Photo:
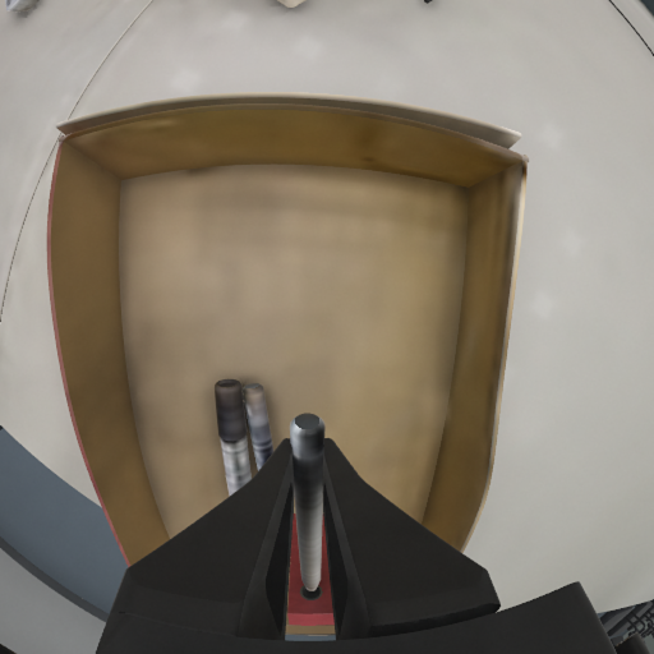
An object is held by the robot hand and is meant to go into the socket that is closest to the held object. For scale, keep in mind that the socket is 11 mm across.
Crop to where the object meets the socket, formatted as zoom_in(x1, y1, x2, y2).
zoom_in(240, 510, 370, 640)
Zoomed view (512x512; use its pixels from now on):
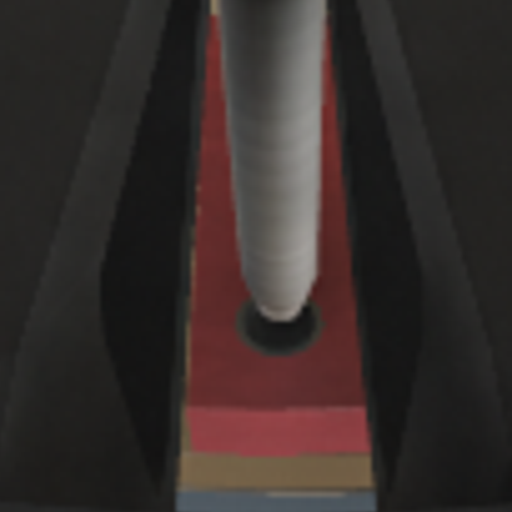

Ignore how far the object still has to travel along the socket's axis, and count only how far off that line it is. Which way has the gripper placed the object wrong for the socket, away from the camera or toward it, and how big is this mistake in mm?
Away from the camera, 2.2 mm.

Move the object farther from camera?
No

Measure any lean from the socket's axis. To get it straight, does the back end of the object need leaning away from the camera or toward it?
Away from the camera

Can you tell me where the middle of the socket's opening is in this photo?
[279, 322]

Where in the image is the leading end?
[280, 305]

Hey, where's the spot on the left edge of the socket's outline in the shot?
[242, 322]

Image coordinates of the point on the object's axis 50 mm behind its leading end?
[276, 178]

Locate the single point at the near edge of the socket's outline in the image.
[280, 350]

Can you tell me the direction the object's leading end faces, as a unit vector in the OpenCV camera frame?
[-0.02, 0.91, 0.42]

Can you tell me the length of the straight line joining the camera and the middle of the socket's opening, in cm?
22.2 cm

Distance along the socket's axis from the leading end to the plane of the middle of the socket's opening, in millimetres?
1.7 mm

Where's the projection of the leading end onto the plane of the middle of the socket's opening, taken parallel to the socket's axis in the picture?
[280, 311]
